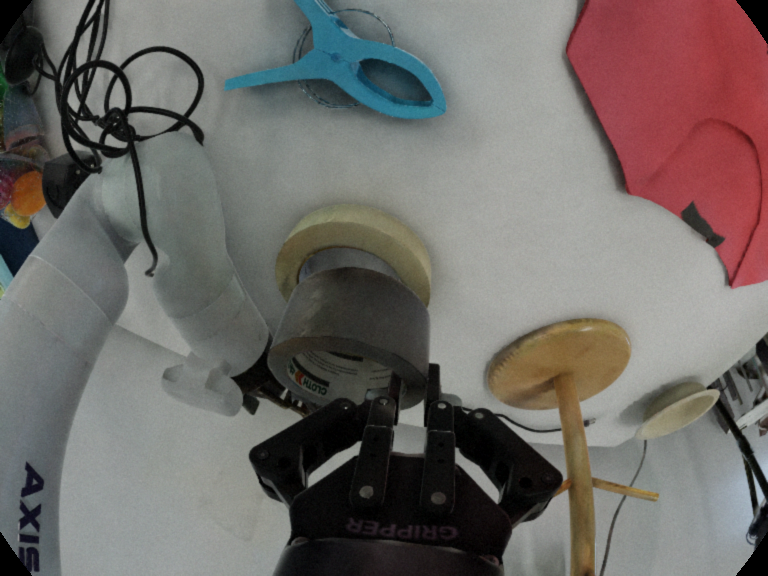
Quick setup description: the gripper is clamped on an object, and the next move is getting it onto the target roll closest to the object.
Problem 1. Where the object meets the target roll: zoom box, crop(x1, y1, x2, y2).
crop(230, 170, 530, 470)
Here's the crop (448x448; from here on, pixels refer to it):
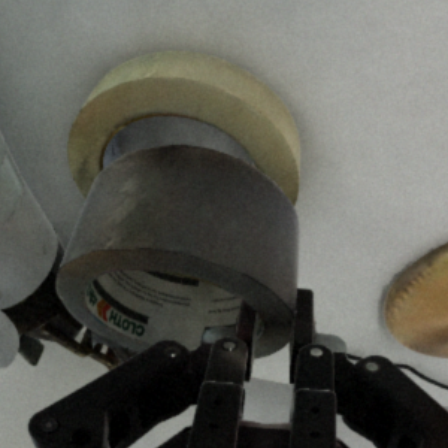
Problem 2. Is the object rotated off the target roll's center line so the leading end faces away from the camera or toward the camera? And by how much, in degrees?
toward, 3 degrees
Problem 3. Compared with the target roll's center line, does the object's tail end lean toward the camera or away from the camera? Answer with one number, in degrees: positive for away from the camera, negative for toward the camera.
3
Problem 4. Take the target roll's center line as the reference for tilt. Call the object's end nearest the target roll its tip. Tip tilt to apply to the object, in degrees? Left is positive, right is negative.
-2°
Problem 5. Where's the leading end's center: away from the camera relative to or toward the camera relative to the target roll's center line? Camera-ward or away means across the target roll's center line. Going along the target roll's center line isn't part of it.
away
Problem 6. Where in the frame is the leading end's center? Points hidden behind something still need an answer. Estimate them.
(192, 223)
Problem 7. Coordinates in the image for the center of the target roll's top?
(178, 182)
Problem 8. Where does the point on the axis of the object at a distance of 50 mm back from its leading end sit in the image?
(172, 317)
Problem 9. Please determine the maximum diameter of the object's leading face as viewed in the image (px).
214 px
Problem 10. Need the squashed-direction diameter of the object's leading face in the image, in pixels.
131 px
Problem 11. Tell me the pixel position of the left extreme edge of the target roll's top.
(65, 148)
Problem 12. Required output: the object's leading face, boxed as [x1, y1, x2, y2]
[89, 144, 299, 280]
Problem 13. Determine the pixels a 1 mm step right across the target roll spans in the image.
2.1
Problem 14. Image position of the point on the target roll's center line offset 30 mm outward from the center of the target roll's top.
(164, 228)
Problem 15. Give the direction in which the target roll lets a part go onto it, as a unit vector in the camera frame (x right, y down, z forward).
[0.14, -0.67, 0.73]
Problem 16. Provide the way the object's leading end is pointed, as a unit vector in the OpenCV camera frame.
[0.12, -0.72, 0.68]
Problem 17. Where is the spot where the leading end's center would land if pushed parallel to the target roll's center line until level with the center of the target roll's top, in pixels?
(198, 200)
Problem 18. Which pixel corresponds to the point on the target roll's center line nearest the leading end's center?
(171, 205)
